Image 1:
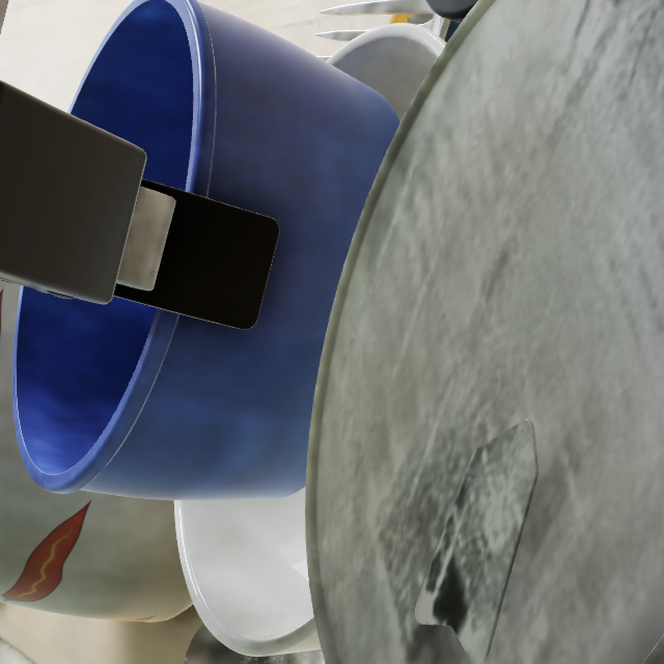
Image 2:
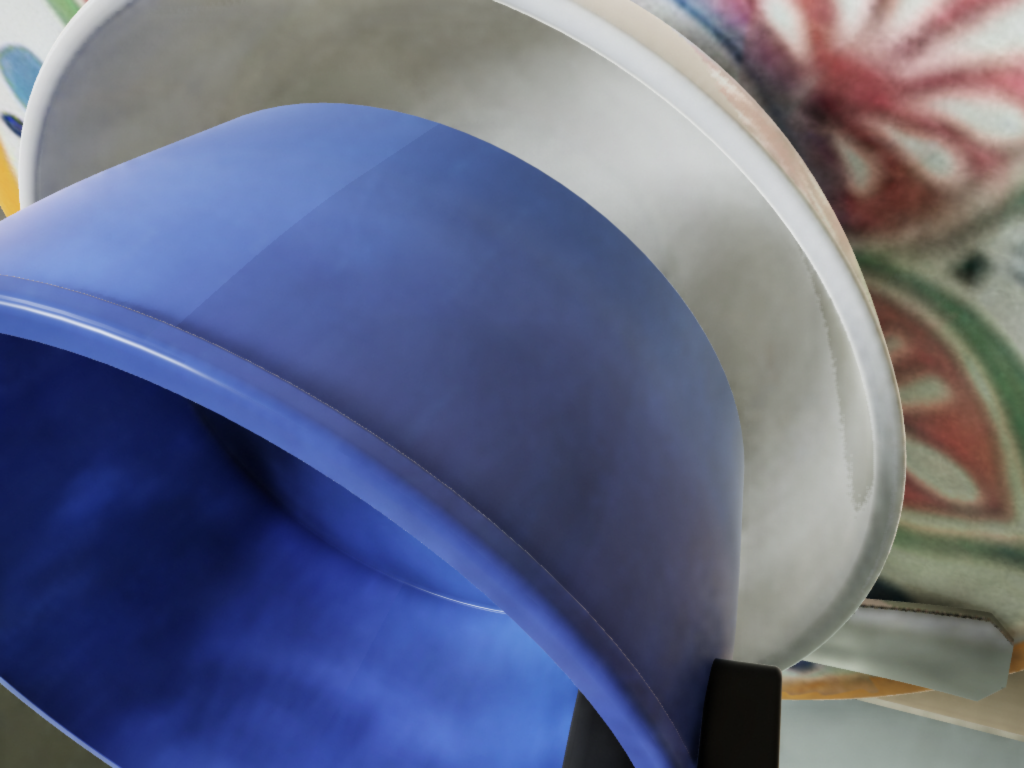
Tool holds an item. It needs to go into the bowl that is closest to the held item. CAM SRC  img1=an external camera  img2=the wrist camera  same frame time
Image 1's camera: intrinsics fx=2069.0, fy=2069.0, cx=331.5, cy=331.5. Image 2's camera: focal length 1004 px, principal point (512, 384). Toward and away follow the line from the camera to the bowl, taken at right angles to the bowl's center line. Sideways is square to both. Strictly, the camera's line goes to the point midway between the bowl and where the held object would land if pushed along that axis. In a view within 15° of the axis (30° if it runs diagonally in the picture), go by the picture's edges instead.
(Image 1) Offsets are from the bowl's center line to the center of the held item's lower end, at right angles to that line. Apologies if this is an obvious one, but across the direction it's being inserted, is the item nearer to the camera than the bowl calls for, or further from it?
nearer
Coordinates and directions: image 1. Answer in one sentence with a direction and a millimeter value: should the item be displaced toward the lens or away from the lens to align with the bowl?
It should be displaced 5.6 mm away from the lens.
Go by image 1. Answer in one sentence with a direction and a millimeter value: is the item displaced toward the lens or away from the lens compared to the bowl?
It is displaced 5.6 mm toward the lens.
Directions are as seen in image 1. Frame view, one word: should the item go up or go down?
down
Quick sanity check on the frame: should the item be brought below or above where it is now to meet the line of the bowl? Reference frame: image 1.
Below
